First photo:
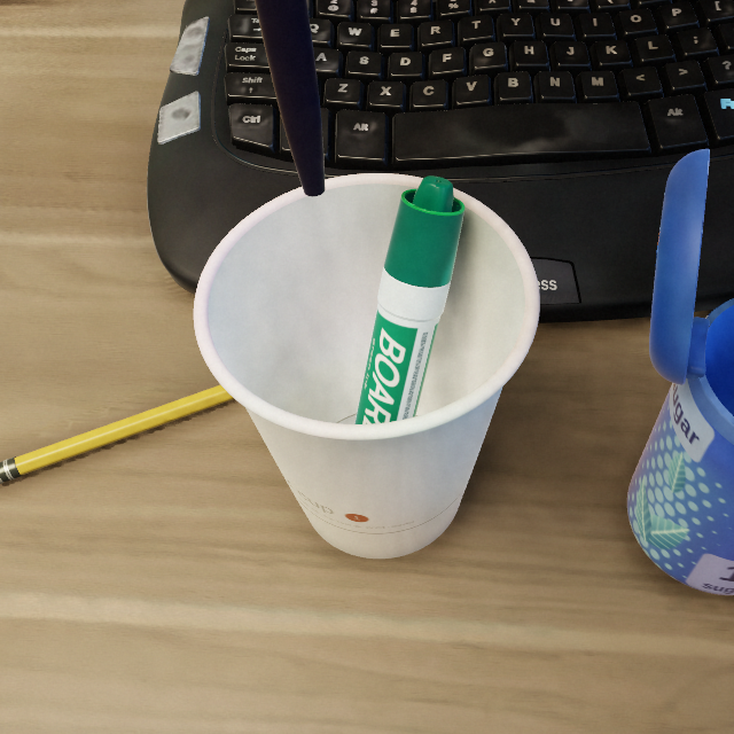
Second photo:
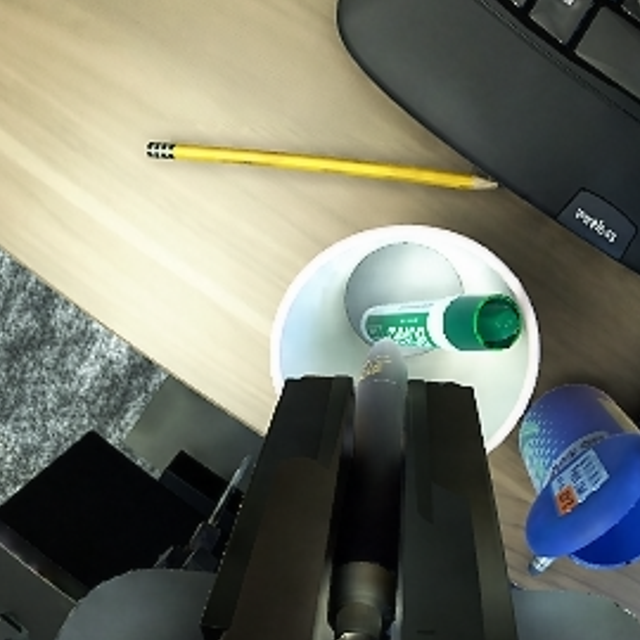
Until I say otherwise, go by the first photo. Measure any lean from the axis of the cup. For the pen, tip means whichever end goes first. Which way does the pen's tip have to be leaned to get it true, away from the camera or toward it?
Away
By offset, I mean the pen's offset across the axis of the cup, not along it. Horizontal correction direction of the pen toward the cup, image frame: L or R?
R
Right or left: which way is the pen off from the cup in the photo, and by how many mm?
Left, 9.9 mm
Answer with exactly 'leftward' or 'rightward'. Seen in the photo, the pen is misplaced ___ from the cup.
leftward
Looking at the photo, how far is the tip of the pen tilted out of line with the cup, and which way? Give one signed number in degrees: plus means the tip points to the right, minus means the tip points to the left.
2°
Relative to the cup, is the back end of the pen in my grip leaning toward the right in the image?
No
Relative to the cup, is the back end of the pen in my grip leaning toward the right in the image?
No
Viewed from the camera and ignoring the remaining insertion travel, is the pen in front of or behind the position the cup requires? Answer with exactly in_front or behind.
behind
